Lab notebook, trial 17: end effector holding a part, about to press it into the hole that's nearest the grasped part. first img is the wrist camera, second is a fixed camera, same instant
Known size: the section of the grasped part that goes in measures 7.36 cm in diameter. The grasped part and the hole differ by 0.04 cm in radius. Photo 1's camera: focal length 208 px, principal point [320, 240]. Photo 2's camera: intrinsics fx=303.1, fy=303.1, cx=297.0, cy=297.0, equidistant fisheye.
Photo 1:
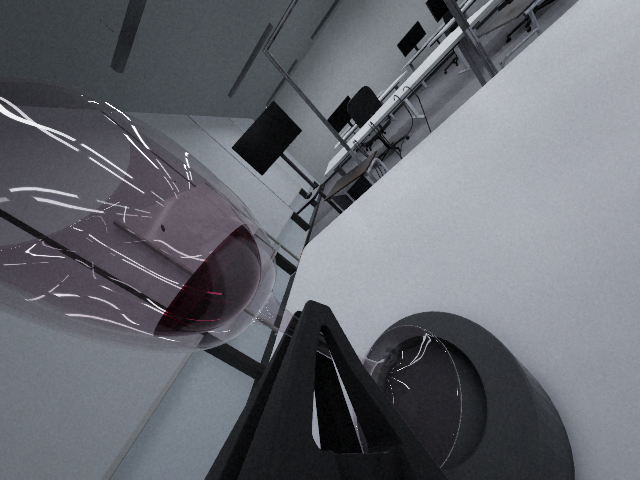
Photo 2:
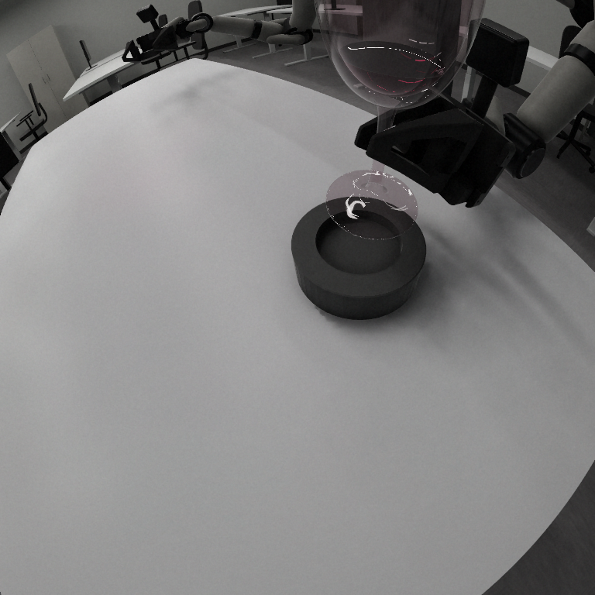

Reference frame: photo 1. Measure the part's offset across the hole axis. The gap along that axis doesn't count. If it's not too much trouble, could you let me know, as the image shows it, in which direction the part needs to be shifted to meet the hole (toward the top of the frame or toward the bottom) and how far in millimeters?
Toward the top of the frame, 8 mm

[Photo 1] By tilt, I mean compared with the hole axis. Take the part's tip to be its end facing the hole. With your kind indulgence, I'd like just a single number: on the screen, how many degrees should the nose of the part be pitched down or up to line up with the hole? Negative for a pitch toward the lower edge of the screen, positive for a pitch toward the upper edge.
-4°

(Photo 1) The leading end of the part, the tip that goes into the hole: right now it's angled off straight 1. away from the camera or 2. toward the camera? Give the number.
2

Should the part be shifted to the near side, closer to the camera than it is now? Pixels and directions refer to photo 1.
No
